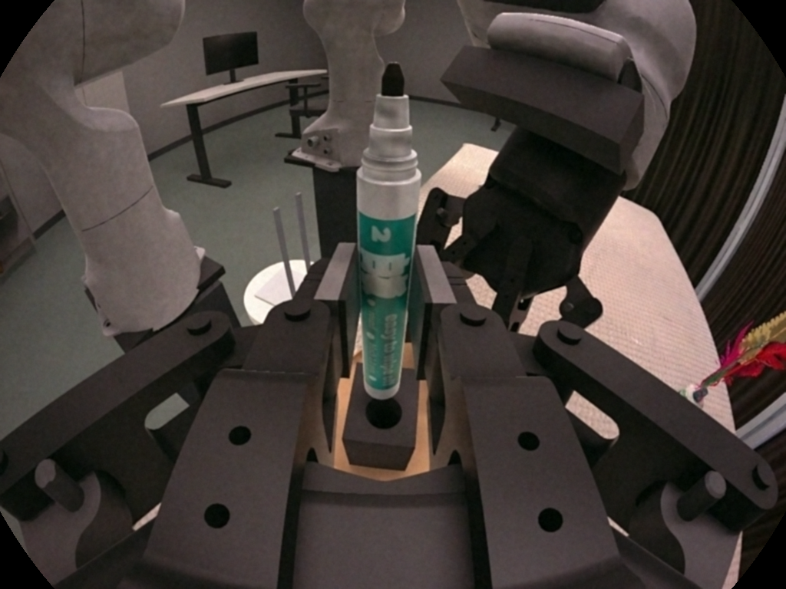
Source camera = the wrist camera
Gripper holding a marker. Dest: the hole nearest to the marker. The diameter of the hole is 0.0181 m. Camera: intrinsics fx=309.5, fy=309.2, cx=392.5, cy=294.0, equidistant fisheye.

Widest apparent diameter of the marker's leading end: 35 px
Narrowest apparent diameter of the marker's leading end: 30 px
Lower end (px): (381, 384)

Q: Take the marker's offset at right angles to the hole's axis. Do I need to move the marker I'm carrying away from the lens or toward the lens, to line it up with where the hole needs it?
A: I need to move it toward the lens.

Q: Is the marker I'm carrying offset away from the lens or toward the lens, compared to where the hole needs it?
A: It's offset away from the lens.

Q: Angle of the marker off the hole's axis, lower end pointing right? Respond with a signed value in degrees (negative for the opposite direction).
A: 1

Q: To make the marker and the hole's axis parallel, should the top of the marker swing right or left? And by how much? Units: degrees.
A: Right, 1 deg
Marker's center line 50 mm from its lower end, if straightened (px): (385, 315)
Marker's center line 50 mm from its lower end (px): (383, 314)
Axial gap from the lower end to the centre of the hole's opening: 12.3 mm
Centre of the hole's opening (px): (383, 412)

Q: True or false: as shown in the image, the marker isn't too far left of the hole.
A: False

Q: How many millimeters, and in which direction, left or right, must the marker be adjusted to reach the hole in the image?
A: 1.8 mm, right

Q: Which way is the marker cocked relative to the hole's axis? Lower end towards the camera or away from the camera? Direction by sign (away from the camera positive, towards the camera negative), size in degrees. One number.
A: -1
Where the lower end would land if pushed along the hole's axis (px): (381, 395)
